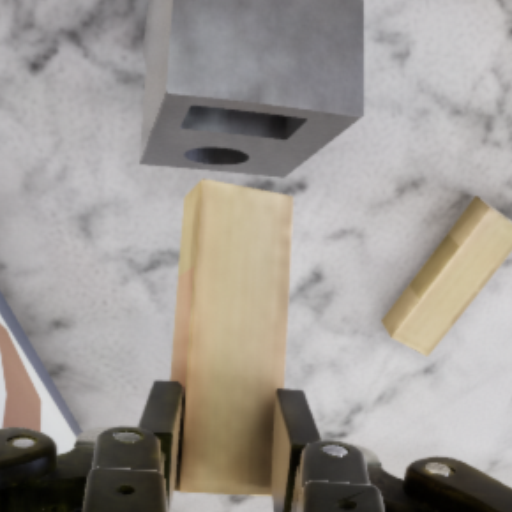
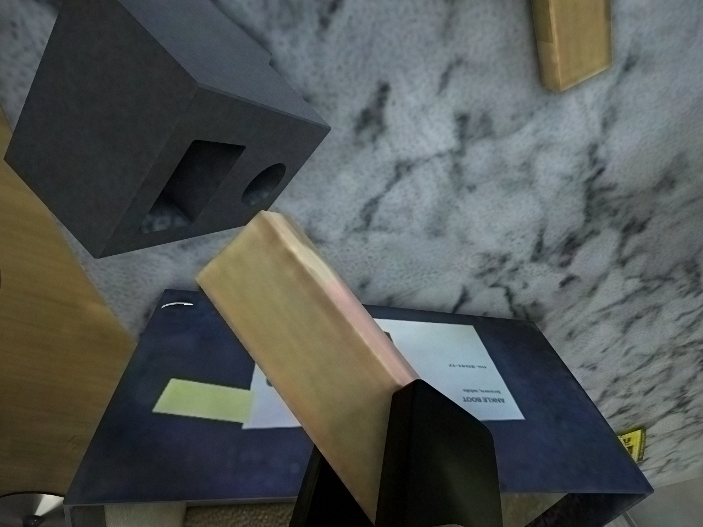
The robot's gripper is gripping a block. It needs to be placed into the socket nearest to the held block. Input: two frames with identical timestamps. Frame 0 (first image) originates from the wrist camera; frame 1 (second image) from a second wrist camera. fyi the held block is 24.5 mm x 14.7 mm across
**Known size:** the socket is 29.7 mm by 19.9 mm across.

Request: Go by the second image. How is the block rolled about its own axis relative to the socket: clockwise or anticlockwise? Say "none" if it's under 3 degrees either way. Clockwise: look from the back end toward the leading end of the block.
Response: clockwise
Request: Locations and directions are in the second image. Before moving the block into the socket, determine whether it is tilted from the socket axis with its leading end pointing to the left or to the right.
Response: right
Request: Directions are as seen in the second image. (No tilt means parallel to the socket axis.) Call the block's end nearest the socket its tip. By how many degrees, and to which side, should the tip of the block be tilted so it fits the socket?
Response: 6° to the left
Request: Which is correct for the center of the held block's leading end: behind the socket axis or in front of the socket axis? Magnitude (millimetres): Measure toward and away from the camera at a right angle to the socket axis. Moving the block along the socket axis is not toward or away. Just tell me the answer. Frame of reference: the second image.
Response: in front, 0.4 mm
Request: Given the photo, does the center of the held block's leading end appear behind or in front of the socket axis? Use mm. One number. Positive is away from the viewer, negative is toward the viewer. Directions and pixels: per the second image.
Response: -0.4
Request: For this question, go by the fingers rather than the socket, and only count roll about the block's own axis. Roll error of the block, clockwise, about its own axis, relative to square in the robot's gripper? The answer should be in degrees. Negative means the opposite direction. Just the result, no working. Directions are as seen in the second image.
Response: 18
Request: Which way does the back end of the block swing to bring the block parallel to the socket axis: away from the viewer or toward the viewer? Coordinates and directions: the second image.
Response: away
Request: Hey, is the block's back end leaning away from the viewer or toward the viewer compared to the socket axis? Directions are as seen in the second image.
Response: toward
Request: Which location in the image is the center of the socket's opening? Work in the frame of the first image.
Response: x=242, y=123
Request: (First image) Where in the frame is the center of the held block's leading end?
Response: x=238, y=195
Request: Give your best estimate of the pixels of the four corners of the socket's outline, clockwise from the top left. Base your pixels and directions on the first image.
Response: x=191, y=105, x=308, y=119, x=286, y=140, x=179, y=128
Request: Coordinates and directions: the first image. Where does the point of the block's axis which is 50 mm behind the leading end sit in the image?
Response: x=225, y=392
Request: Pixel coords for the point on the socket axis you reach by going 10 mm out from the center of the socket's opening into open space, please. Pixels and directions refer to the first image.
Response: x=240, y=159
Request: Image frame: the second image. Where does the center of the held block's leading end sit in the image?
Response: x=243, y=244
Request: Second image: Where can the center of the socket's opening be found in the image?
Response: x=192, y=188
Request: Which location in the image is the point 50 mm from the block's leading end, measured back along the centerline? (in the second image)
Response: x=369, y=409
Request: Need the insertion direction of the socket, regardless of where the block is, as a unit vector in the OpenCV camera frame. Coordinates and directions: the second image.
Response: [-0.69, -0.72, 0.05]
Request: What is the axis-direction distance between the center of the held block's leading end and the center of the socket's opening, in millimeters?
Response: 19.6 mm
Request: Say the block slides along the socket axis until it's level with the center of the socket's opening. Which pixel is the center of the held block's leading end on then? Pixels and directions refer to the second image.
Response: x=191, y=189
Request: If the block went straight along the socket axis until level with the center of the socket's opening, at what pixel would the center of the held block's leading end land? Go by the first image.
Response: x=241, y=122
